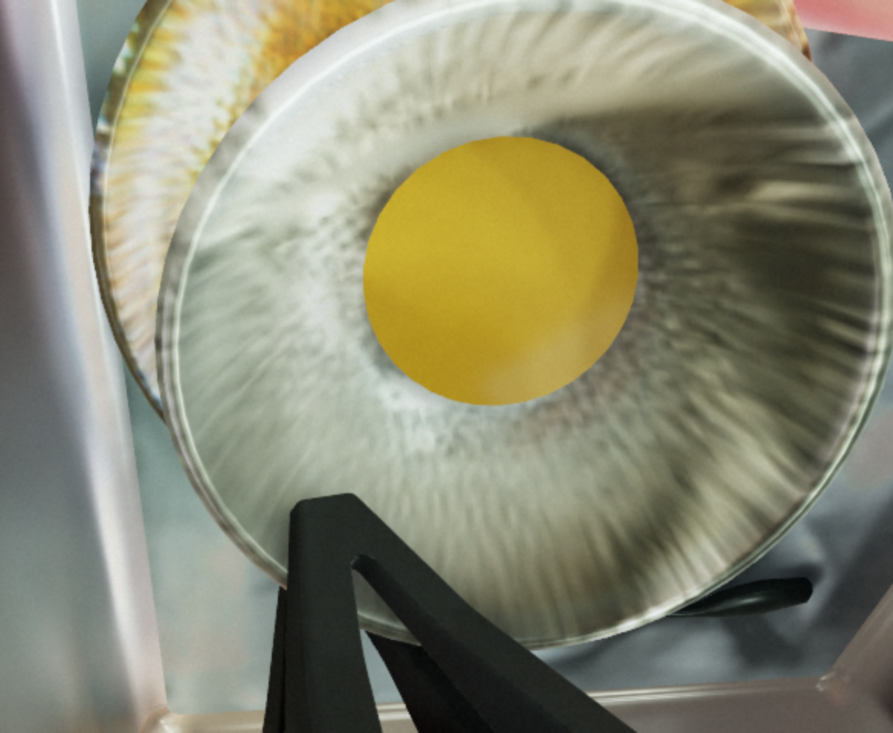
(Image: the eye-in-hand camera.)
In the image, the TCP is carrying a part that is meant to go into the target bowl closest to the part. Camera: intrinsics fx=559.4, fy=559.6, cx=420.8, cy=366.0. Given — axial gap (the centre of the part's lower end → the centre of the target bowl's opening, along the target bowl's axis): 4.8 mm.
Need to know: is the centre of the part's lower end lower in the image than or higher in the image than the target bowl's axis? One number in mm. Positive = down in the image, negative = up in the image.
2.4
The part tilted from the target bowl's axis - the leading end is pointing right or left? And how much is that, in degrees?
Right, 6.3°
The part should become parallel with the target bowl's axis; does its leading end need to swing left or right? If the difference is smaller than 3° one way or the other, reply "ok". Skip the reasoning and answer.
Left
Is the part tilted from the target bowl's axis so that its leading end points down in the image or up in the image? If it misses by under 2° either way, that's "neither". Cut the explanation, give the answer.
Down
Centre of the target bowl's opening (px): [480, 287]
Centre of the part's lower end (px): [485, 303]
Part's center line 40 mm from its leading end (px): [516, 376]
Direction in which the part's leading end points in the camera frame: [-0.03, -0.42, 0.91]
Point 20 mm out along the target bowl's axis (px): [501, 320]
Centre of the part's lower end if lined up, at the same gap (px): [484, 294]
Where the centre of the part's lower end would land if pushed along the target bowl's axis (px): [480, 296]
